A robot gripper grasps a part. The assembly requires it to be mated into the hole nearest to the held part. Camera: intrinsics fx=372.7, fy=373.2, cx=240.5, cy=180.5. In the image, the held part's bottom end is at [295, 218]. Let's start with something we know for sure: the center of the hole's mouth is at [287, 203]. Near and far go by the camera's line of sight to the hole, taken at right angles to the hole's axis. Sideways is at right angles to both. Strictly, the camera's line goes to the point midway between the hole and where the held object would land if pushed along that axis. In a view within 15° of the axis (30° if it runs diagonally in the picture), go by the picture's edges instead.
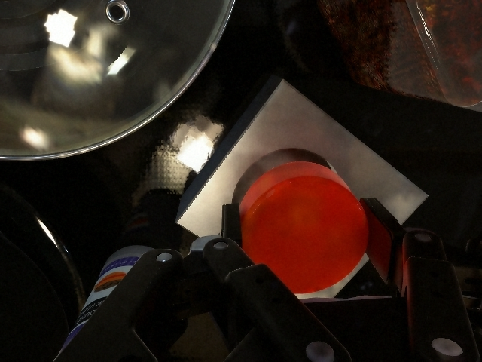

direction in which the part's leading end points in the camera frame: [-0.03, -0.32, 0.95]
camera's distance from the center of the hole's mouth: 19.1 cm
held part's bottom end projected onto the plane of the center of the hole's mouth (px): [290, 207]

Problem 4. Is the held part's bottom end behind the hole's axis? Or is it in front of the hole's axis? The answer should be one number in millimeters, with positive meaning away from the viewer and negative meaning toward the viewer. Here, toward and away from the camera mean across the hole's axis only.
+3

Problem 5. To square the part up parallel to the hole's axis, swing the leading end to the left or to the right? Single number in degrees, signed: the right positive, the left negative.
-1.8
